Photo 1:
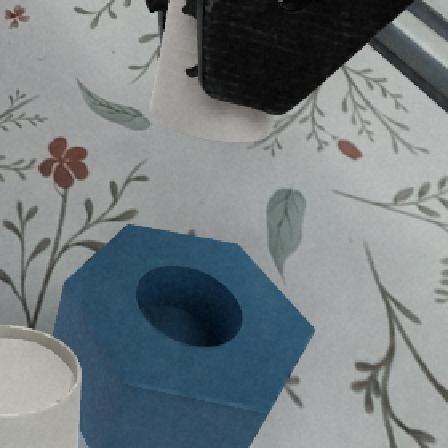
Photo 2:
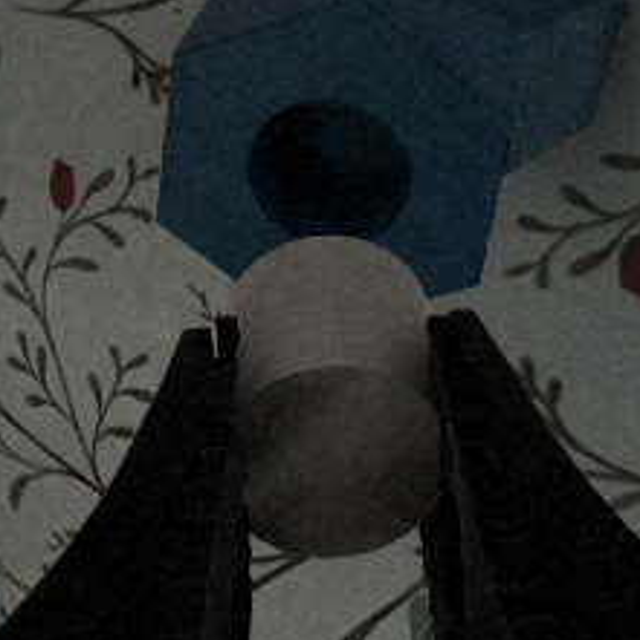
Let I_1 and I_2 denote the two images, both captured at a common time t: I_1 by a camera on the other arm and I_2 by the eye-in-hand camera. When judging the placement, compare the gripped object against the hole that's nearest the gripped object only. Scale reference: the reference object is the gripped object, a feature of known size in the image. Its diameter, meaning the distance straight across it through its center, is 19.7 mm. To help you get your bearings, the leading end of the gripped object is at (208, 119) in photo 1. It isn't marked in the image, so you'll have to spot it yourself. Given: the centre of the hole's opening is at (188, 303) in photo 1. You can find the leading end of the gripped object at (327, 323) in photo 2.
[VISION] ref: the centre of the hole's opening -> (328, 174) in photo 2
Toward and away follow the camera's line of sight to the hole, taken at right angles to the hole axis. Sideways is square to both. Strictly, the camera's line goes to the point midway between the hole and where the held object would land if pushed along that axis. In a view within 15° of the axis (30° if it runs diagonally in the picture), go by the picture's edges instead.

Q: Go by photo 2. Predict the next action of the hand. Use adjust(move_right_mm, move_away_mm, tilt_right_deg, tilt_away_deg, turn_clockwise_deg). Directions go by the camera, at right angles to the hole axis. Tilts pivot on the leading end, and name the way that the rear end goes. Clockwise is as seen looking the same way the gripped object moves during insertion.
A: adjust(-4.4, 6.7, -10, 4, 0)
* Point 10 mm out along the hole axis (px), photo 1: (202, 267)
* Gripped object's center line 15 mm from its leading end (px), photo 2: (331, 423)
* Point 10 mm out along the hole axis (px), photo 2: (315, 216)
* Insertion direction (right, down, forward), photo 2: [0.11, -0.37, 0.92]
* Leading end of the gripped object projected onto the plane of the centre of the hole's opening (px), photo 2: (376, 138)
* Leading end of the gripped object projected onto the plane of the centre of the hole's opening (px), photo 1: (155, 278)
